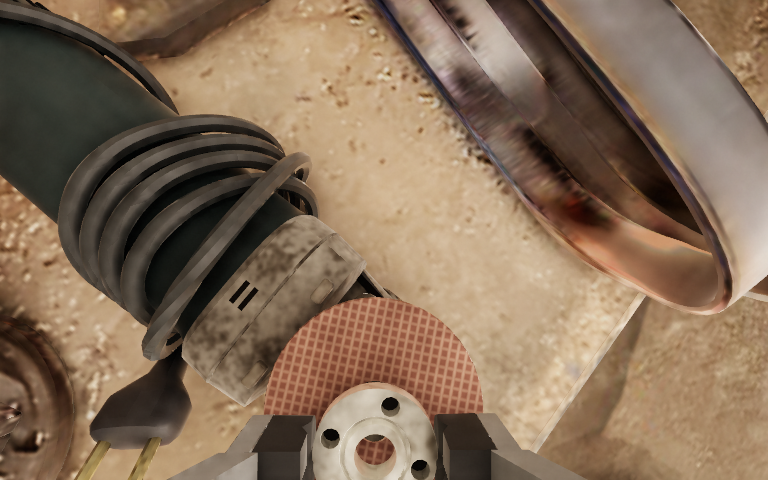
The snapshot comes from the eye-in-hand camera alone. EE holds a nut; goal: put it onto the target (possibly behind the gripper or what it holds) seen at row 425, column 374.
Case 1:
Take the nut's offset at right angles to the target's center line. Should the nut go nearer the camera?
Yes
